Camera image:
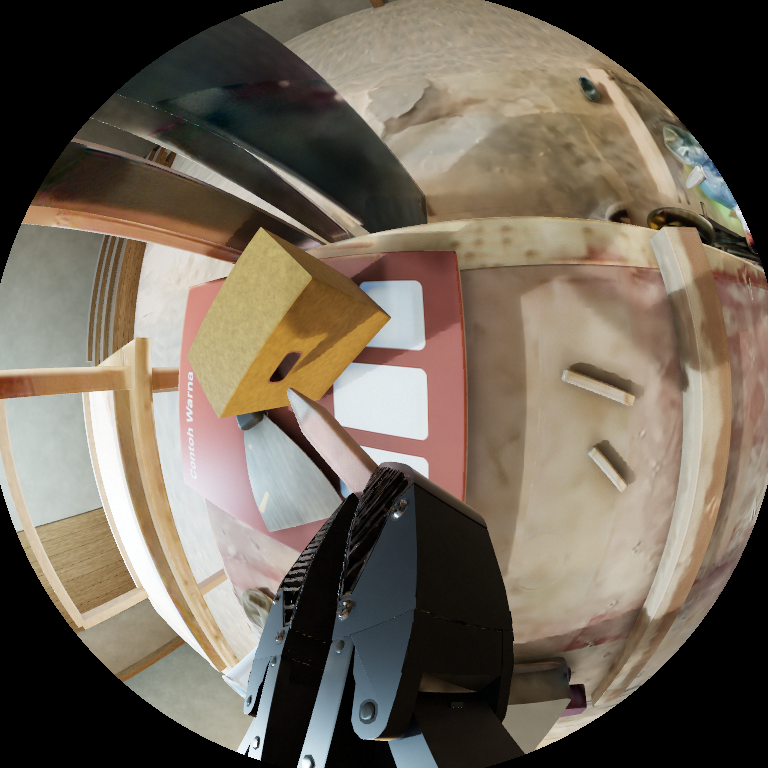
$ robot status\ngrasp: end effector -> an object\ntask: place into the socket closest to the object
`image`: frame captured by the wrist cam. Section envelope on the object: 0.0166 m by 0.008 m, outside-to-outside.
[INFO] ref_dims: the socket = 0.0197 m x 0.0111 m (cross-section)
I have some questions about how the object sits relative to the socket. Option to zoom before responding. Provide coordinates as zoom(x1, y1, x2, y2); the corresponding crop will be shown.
zoom(190, 280, 390, 480)
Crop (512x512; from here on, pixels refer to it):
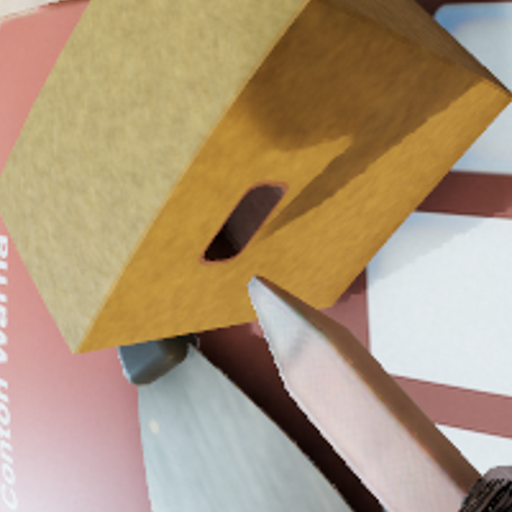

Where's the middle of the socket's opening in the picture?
(243, 224)

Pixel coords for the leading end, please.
(252, 279)

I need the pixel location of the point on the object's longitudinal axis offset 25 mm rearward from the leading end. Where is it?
(328, 373)

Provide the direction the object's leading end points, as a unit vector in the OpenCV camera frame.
[-0.68, -0.67, 0.29]

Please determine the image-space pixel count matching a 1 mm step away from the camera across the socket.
2.5

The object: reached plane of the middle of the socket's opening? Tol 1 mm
no

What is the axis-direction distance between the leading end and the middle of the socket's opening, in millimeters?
6.7

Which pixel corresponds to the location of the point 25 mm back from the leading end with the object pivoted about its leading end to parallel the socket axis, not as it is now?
(329, 377)

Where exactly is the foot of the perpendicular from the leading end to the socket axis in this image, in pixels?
(262, 249)

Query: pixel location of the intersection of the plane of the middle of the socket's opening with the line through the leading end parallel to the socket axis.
(234, 255)

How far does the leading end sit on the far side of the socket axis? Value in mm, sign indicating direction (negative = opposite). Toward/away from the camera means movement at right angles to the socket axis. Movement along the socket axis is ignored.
8.1

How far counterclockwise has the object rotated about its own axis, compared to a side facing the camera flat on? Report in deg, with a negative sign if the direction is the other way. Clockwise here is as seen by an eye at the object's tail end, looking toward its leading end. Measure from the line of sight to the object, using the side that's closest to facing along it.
35

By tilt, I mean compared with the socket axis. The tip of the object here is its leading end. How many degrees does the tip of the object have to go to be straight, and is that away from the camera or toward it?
6°, toward the camera

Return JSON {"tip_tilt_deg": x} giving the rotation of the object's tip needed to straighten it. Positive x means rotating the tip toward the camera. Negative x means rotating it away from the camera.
{"tip_tilt_deg": 6}
